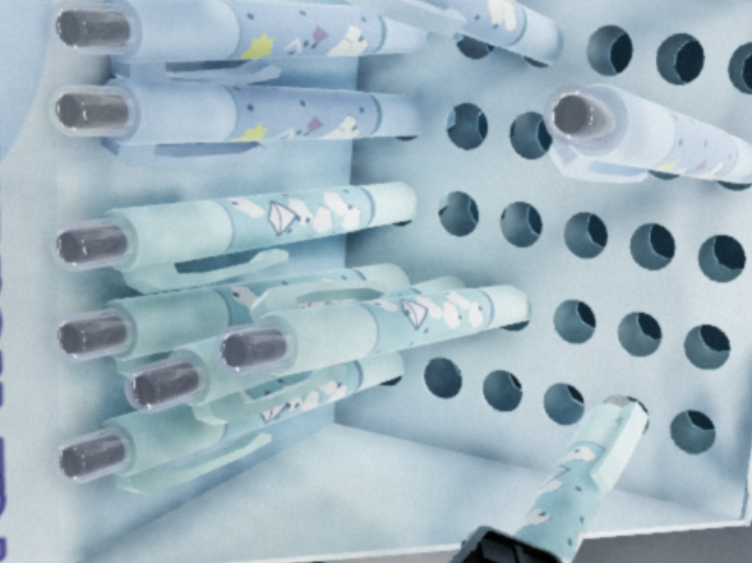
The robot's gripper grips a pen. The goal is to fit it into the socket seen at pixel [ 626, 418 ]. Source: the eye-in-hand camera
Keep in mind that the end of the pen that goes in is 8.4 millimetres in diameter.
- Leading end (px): (619, 409)
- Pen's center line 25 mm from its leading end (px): (598, 446)
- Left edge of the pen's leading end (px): (601, 408)
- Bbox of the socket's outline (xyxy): [604, 396, 649, 440]
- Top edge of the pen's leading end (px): (619, 392)
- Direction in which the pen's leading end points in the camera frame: [0.23, -0.28, 0.93]
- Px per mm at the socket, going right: 3.8
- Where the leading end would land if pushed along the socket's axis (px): (641, 385)
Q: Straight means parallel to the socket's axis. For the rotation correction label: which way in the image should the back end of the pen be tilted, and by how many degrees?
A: Left, 5°
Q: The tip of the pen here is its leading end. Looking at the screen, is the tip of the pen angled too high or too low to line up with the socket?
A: Too high
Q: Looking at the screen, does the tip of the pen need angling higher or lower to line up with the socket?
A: Lower
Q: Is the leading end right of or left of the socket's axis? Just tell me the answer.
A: Right
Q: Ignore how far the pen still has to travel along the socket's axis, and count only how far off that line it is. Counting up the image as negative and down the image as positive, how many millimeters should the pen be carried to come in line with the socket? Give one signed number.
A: +9.0 mm
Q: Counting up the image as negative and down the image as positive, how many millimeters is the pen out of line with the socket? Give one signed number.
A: -9.0 mm
